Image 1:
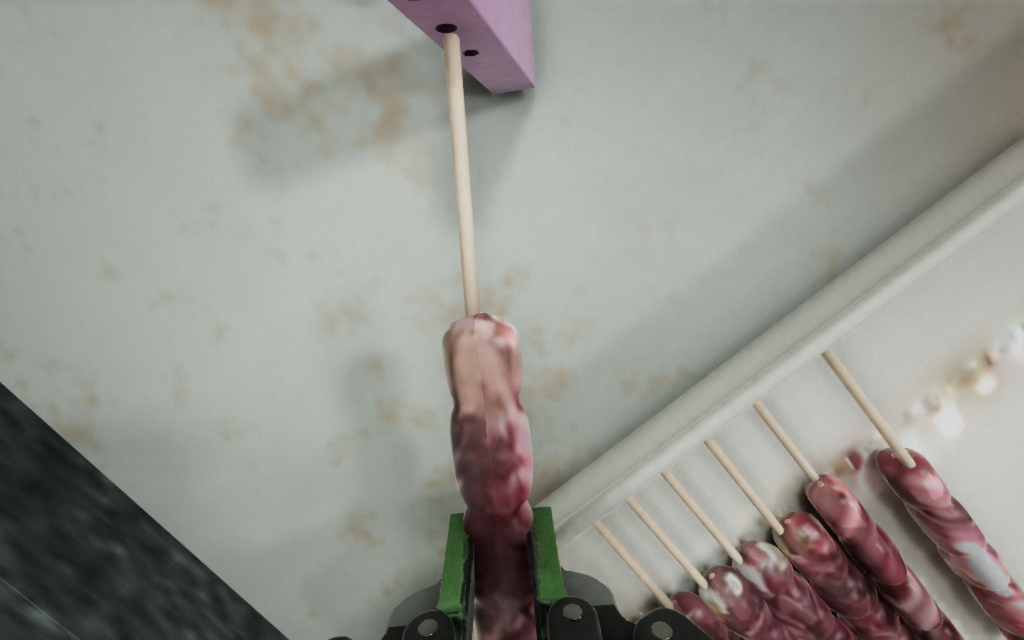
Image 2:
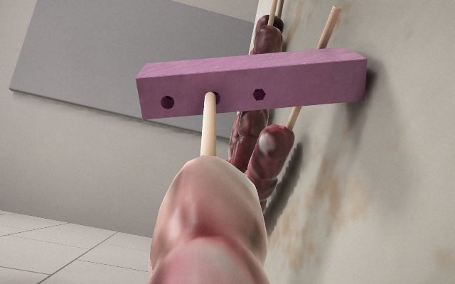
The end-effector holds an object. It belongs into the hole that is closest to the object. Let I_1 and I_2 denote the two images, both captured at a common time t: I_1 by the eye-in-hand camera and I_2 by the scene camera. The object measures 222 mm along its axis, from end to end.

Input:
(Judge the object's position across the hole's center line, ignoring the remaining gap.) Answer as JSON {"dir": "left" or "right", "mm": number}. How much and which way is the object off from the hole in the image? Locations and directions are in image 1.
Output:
{"dir": "right", "mm": 1}
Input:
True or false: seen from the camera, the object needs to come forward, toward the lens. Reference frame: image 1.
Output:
False
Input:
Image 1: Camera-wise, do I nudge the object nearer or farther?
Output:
farther
